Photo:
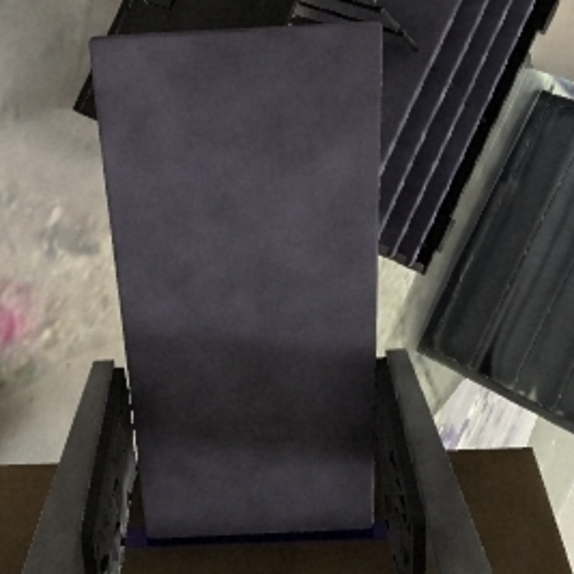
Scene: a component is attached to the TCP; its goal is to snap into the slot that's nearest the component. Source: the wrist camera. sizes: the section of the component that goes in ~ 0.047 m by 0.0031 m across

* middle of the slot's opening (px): (260, 533)
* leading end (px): (259, 531)
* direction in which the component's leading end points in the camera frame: [0.04, 0.90, 0.43]
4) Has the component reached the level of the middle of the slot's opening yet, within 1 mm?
yes
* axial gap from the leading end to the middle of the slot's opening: 0.8 mm
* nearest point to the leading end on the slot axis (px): (259, 531)
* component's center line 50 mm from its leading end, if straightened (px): (252, 360)
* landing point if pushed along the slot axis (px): (259, 533)
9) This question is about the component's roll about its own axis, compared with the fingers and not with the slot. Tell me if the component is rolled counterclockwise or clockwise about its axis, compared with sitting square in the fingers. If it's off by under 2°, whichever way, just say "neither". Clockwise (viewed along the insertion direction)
neither
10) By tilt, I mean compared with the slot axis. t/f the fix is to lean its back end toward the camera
true
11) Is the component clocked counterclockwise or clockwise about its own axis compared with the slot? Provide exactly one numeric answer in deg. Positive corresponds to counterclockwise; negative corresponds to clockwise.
0.7
